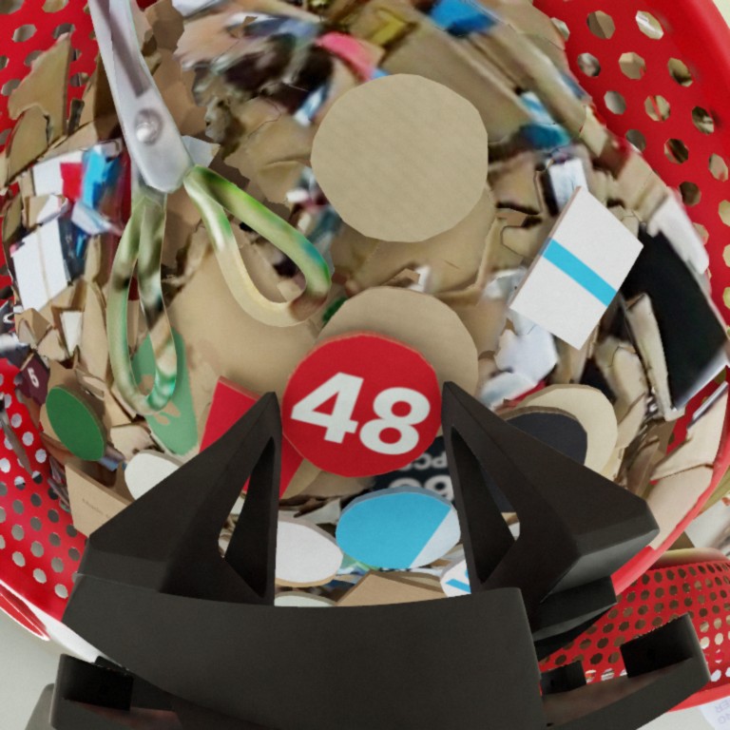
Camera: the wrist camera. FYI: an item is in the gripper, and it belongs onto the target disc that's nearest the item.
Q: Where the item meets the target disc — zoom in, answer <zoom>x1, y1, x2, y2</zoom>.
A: <zoom>160, 170, 530, 540</zoom>
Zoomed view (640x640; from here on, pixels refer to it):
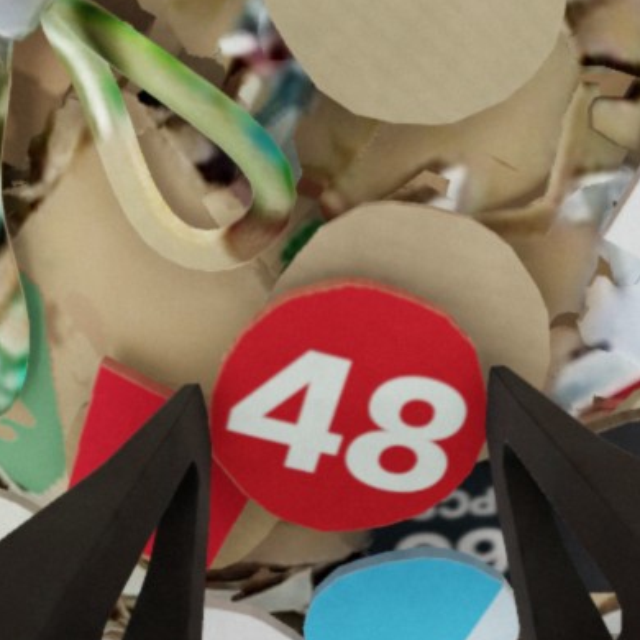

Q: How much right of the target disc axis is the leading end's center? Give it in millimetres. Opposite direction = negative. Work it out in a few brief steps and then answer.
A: Leading end at x=346, y=413, target disc at x=407, y=356
Gap along the axis ≈ 5.9 mm
Pushed straight on, it lands at x=348, y=398
Its miss has a component of 56.7 px left
Scale that way ≈ 4.97 px/mm
Offset = 56.7 / 4.97 = 11.4 mm
=> -11.4

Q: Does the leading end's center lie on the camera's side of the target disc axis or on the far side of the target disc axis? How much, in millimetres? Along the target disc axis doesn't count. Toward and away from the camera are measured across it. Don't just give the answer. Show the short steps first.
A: Leading end at x=346, y=413, target disc at x=407, y=356
Gap along the axis ≈ 5.9 mm
Pushed straight on, it lands at x=348, y=398
Its miss has a component of 45.5 px away from the camera
Scale that way ≈ 4.39 px/mm
Offset = 45.5 / 4.39 = 10.4 mm
=> 10.4 mm to the far side
